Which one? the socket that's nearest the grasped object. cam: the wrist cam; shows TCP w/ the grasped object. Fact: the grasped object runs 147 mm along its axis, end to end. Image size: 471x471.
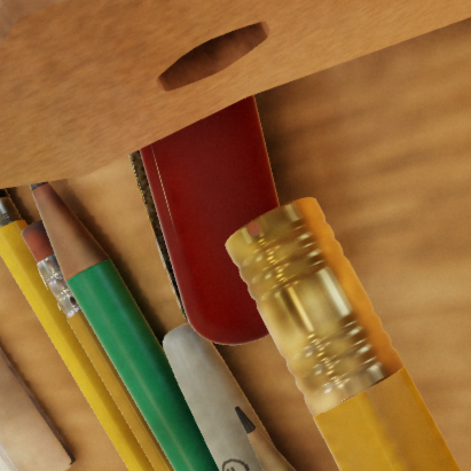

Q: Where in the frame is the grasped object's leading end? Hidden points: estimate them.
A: (269, 221)

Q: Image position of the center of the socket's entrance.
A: (213, 57)

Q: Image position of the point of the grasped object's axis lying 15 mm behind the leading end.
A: (369, 411)

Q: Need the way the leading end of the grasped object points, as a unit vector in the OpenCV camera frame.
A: [-0.47, -0.87, 0.12]

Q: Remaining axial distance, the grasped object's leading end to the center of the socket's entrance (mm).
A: 10.9 mm

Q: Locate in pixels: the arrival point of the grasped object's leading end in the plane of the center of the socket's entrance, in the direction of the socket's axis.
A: (194, 86)

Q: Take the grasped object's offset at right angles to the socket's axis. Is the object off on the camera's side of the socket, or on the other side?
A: the other side

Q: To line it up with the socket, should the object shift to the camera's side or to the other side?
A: the camera's side

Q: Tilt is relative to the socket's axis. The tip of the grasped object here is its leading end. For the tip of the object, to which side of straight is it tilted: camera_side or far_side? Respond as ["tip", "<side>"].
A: ["tip", "far_side"]

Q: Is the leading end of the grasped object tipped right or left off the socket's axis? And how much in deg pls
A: Right, 1.0°
